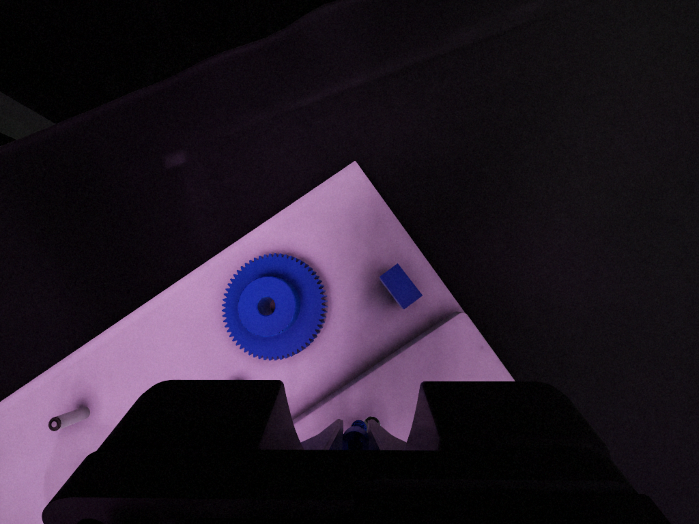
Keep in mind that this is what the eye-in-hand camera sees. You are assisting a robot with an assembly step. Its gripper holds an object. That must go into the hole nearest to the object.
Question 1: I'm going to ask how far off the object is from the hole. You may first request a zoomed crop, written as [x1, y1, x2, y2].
[300, 390, 400, 490]
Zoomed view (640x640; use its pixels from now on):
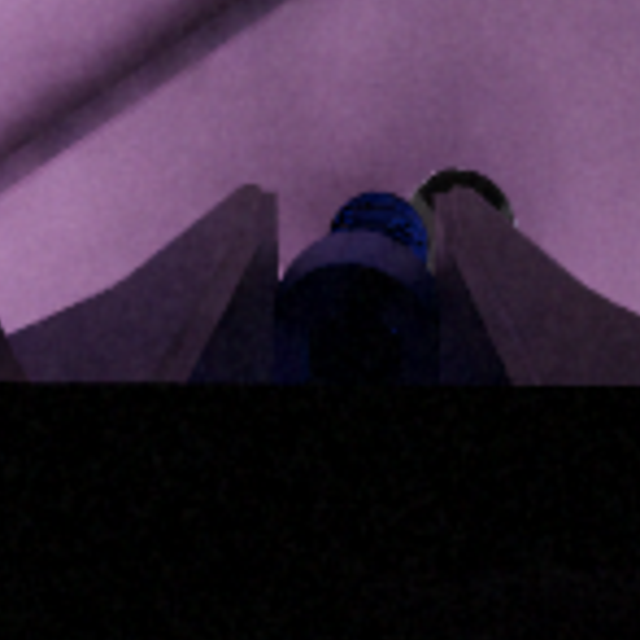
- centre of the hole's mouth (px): [459, 228]
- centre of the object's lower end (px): [378, 245]
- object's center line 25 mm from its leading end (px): [351, 352]
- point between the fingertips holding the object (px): [348, 239]
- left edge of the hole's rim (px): [405, 218]
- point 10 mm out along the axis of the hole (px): [455, 278]
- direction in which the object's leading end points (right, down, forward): [0.10, 0.22, 0.97]
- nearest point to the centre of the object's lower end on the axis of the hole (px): [457, 262]
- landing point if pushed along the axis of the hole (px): [383, 212]
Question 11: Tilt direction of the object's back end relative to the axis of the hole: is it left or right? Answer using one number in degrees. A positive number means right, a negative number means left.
-1
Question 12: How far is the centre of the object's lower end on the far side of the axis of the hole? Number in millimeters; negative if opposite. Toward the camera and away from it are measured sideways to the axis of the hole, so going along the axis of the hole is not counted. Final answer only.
-0.2
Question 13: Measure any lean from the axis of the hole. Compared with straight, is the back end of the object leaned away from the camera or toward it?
Toward the camera
